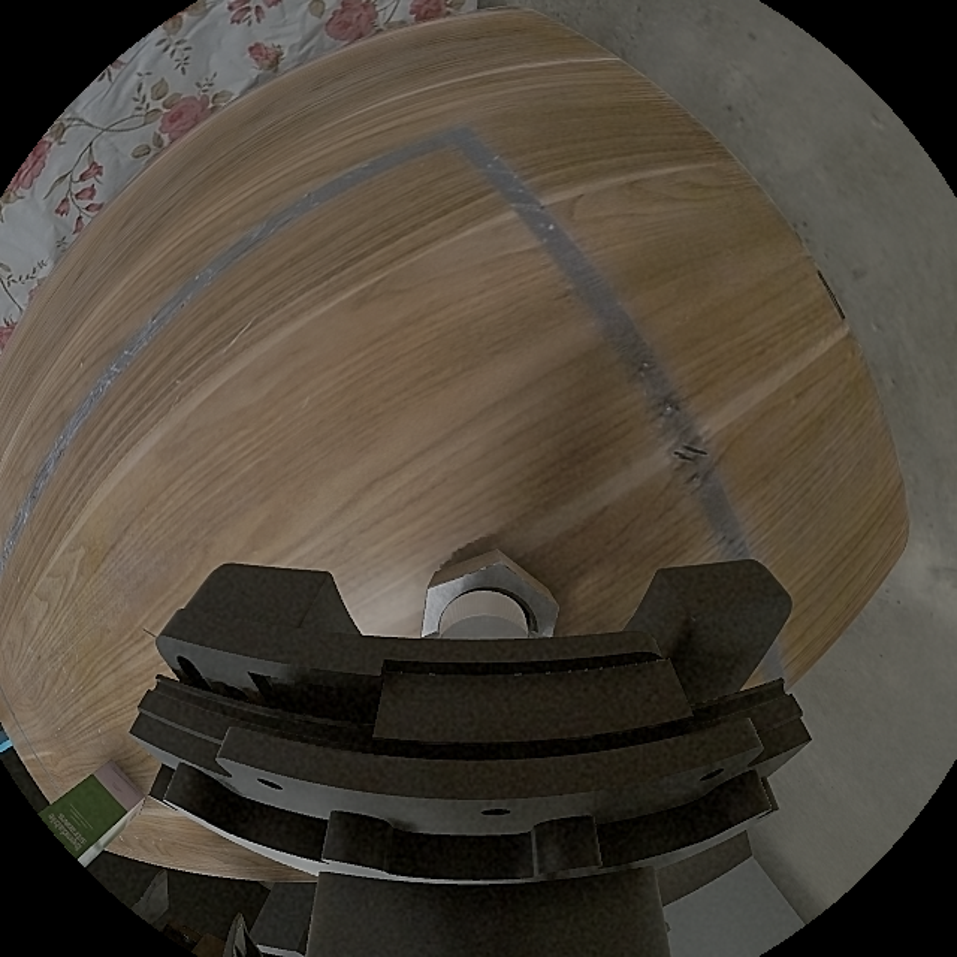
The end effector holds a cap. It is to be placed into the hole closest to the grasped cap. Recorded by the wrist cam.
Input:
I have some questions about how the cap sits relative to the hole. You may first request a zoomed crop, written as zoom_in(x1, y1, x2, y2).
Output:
zoom_in(400, 530, 570, 700)
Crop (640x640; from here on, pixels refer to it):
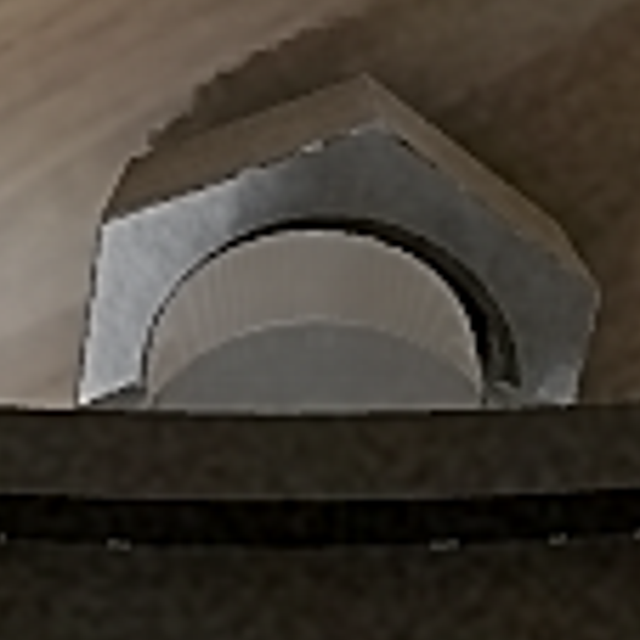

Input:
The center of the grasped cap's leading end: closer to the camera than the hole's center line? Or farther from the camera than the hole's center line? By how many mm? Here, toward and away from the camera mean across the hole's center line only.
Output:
Closer, 5.8 mm

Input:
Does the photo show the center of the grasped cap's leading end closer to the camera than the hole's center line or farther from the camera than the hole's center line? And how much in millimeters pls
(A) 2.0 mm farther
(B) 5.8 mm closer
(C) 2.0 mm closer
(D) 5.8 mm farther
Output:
B

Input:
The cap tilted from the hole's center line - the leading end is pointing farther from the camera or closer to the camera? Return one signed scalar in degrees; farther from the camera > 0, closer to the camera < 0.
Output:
-13

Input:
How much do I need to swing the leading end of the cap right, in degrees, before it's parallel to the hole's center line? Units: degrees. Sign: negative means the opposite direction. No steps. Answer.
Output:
0
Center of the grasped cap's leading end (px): [312, 367]
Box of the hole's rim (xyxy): [156, 232, 502, 540]
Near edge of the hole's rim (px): [322, 231]
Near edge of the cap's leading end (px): [306, 229]
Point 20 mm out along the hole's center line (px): [333, 463]
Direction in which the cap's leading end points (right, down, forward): [-0.01, -0.22, 0.98]
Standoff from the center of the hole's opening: 5.5 mm
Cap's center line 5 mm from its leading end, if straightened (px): [313, 383]
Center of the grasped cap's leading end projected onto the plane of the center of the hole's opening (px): [312, 350]
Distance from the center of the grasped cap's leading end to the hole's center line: 6.1 mm
